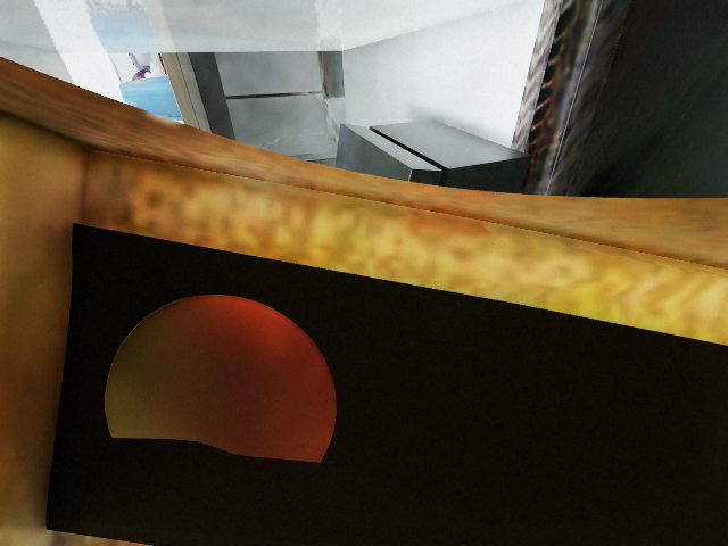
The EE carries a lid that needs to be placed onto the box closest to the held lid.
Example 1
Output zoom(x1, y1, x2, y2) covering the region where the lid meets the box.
zoom(190, 40, 560, 410)
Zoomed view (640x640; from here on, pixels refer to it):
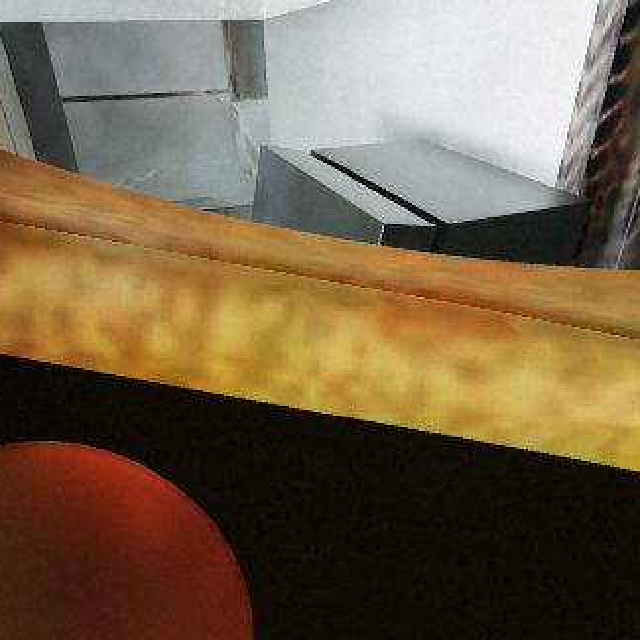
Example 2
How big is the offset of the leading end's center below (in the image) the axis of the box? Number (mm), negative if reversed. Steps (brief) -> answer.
Leading end at (327, 306), box at (356, 302)
Gap along the axis ≈ 13.2 mm
Pushed straight on, it lands at (355, 300)
Its miss has a component of 2.6 px toward the top of the picture
Scale that way ≈ 2.39 px/mm
Offset = 2.6 / 2.39 = 1.1 mm
So: -1.1
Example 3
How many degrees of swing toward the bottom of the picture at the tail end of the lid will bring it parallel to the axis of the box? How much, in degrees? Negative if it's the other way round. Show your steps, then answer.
Leading end at (327, 306)
10 mm back along its center line: (306, 306)
If it were straight, that would be at (305, 310)
The difference has a component of 3.8 px toward the top of the picture
At about 2.48 px/mm, that's 3.8 / 2.48 = 1.5 mm
Its tail end leans asin(1.5 / 10) = 9° that way, so its leading end points toward the bottom of the picture
So: +9
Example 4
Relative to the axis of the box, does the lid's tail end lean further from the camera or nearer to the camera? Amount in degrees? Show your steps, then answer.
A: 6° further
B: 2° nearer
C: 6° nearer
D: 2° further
If it were straight, the lid would be seen about 66° from end-on
It's seen about 60° from end-on
Its tail end leans 66 - 60 = 6° nearer to the camera, so its leading end points further from the camera
So: C
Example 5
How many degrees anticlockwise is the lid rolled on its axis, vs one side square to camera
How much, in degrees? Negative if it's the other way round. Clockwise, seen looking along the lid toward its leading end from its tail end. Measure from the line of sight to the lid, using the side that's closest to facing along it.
-27
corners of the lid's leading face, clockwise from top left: (300, 149), (438, 226), (356, 473), (266, 349)
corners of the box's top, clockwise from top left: (310, 147), (450, 222), (404, 463), (307, 344)
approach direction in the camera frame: [0.92, -0.25, 0.31]
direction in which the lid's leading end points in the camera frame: [0.89, -0.11, 0.44]
